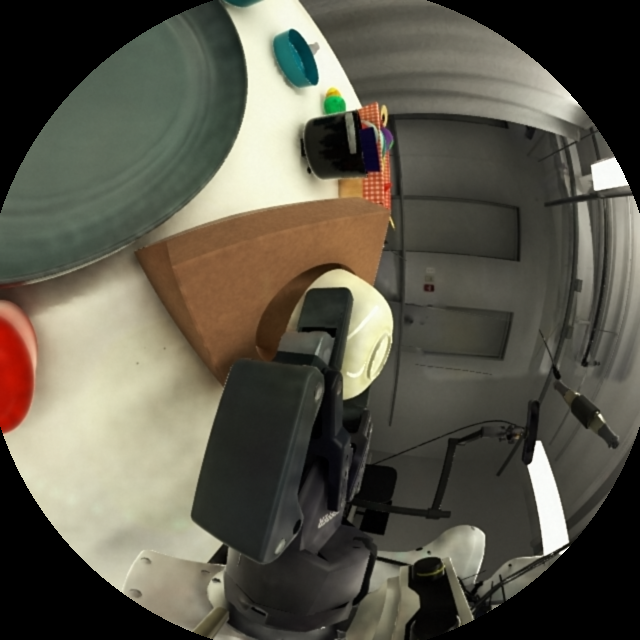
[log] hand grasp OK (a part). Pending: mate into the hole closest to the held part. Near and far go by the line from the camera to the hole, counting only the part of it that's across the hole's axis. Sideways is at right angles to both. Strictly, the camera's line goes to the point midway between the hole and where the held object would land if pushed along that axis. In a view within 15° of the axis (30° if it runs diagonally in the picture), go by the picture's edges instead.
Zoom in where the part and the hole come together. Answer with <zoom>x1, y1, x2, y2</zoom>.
<zoom>240, 220, 430, 410</zoom>
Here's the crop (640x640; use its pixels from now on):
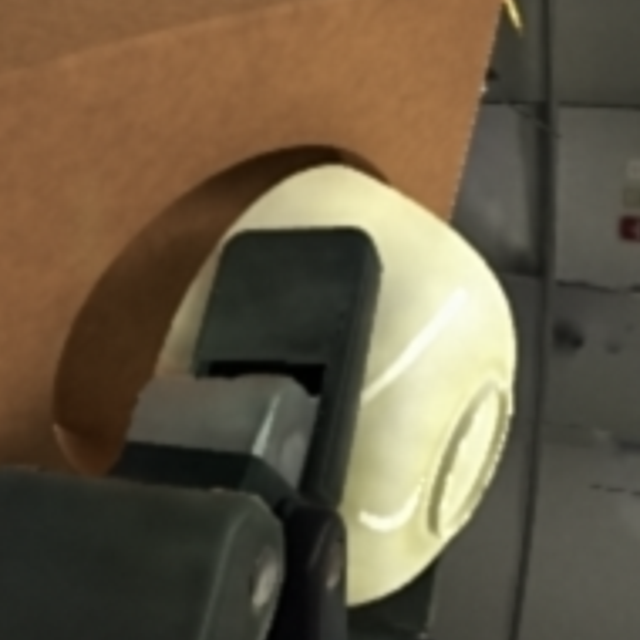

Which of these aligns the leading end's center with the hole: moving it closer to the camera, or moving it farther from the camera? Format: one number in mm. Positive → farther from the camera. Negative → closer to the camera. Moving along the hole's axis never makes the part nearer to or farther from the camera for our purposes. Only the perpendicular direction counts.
0.3

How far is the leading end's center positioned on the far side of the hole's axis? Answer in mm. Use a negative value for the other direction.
-0.3

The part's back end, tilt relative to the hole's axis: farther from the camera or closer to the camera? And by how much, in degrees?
Closer, 1°

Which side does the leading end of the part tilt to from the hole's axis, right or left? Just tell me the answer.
Left

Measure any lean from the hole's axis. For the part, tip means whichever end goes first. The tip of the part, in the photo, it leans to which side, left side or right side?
left
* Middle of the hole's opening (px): [245, 338]
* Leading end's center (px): [292, 384]
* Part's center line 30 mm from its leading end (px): [436, 444]
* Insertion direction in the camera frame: [-0.59, -0.60, 0.53]
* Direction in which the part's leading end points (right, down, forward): [-0.80, -0.32, 0.51]
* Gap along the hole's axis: 14.7 mm
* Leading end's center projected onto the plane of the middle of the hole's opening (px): [246, 336]
